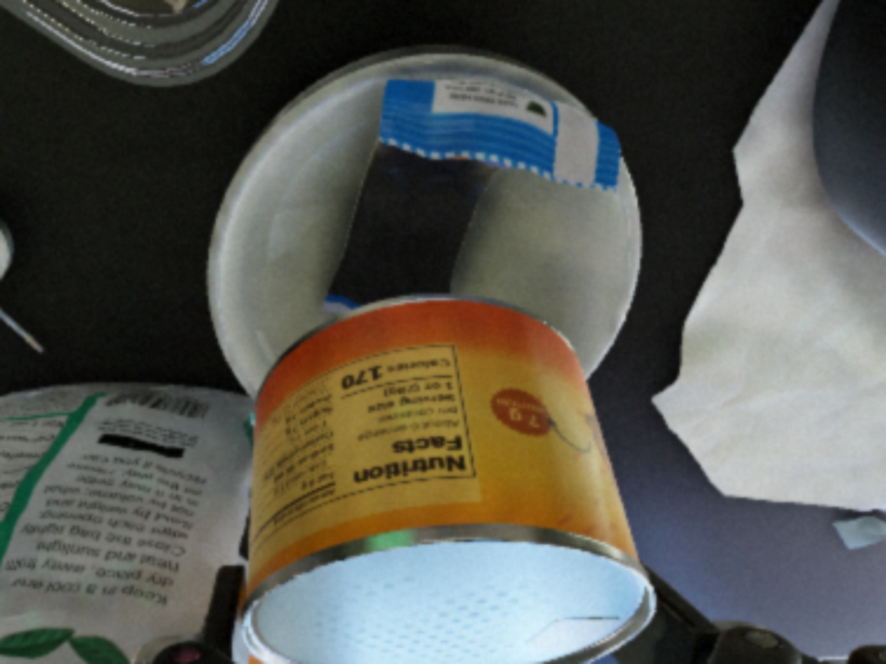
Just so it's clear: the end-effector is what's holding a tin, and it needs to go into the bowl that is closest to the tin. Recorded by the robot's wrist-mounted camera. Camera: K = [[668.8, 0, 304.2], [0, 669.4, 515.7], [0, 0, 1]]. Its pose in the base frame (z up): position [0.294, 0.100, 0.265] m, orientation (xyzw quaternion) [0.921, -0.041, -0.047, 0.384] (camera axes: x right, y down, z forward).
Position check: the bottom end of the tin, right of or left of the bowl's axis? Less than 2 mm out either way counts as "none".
Left
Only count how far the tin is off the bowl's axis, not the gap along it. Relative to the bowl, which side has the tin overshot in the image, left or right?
Left
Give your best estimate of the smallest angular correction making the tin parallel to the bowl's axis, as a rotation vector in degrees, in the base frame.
[-14, -2, 0]
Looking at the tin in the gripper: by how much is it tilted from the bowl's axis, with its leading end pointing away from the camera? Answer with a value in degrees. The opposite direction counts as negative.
-14
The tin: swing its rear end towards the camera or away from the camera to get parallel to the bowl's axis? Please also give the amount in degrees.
Towards, 14 degrees
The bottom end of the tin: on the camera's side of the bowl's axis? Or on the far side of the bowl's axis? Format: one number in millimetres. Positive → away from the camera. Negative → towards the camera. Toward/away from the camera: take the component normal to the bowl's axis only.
16
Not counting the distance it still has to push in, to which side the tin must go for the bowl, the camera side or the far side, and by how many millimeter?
To the camera side, 16 mm.
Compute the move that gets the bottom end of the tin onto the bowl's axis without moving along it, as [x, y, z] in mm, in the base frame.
[2.2, 16.1, 0.0]
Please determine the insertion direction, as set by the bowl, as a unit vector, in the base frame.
[0.00, 0.00, -1.00]
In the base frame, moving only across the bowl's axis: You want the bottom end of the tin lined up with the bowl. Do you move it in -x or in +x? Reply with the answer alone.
+x
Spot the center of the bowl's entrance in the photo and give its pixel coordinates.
[416, 305]
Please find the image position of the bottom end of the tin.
[414, 420]
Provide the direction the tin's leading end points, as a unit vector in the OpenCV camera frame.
[0.00, -0.86, 0.52]
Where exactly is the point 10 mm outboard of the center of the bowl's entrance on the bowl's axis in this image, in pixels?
[418, 324]
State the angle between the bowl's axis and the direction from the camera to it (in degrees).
28 degrees
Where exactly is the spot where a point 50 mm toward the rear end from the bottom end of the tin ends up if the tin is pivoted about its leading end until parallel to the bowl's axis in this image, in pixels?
[429, 566]
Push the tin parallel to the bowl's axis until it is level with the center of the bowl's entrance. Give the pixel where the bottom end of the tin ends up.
[408, 356]
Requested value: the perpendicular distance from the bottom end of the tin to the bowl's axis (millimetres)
16 mm
